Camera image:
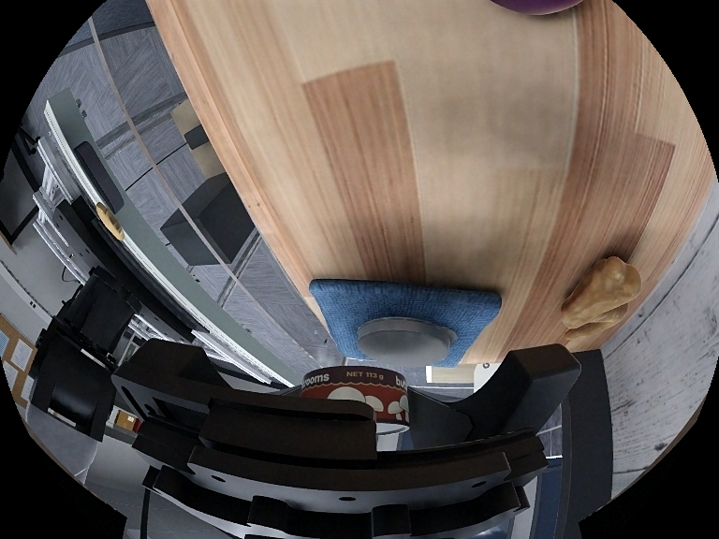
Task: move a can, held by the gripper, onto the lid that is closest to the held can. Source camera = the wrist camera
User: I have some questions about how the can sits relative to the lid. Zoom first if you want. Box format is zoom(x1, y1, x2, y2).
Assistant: zoom(260, 200, 520, 460)
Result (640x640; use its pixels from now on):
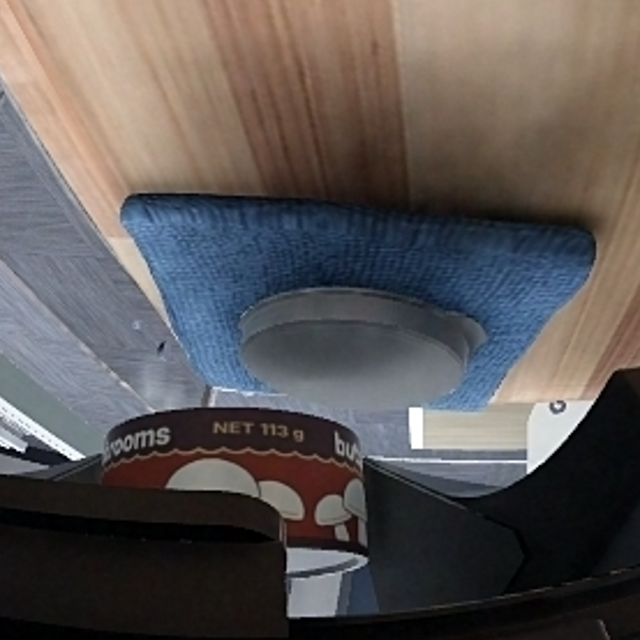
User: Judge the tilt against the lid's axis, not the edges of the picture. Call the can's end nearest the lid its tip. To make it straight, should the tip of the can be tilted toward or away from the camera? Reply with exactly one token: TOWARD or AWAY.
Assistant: TOWARD
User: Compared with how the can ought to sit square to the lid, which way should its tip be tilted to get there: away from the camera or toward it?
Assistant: Toward it
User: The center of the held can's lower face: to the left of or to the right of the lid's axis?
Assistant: Left
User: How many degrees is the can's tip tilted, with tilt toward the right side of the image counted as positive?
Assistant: -11°
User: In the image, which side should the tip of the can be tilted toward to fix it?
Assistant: Right
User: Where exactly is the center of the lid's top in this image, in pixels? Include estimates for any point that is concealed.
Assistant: (351, 373)
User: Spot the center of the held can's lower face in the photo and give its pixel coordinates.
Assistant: (232, 453)
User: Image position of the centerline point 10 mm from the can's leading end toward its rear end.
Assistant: (232, 490)
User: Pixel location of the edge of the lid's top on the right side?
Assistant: (462, 386)
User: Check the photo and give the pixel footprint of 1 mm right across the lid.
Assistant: 3.6
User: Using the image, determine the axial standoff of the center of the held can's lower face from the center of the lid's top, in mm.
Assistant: 27.8 mm
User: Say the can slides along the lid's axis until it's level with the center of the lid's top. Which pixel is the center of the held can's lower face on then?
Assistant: (252, 358)
